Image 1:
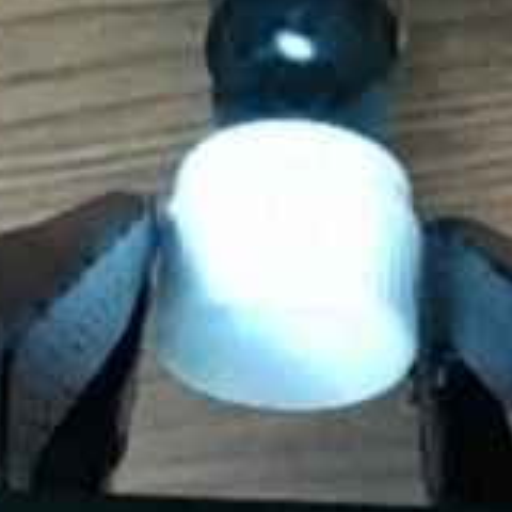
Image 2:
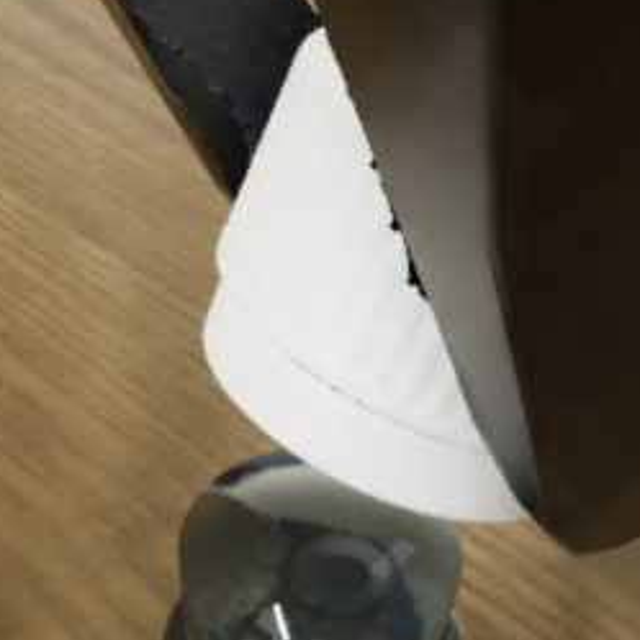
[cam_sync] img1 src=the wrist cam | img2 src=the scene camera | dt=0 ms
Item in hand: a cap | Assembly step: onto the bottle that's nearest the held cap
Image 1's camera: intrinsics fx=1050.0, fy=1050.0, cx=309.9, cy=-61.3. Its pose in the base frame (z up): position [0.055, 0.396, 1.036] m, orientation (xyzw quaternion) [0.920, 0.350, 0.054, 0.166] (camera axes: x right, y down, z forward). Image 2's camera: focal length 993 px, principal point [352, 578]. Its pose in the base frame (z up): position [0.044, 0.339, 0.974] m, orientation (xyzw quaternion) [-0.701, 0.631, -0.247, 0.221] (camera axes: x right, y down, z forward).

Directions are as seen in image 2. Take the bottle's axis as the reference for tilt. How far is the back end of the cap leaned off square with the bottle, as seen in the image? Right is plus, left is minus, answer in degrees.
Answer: 18°
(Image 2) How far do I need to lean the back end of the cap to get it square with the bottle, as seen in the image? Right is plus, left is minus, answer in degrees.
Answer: -18°
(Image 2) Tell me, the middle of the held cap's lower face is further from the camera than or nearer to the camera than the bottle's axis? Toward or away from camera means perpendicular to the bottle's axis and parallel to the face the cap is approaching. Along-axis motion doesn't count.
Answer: further
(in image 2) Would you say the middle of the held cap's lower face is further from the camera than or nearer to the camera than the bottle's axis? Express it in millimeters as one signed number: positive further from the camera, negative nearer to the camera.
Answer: 2.9
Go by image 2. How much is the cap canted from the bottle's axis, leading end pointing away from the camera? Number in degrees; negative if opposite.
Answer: -14
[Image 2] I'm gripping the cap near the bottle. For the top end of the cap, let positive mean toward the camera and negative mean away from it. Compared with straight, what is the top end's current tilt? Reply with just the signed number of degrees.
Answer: -14
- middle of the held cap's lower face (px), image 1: [293, 190]
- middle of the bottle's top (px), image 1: [300, 100]
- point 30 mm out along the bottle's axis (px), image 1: [293, 235]
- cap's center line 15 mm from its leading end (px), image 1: [286, 303]
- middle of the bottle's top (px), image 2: [322, 545]
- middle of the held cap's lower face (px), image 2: [386, 401]
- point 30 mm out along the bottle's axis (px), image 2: [343, 226]
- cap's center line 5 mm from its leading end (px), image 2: [415, 344]
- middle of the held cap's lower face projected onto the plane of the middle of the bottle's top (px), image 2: [371, 525]
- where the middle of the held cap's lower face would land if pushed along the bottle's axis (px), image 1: [297, 132]
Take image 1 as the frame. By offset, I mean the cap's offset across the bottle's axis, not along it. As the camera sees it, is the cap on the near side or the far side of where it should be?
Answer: the far side
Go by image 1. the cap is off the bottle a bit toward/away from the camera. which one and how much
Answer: away, 4.9 mm
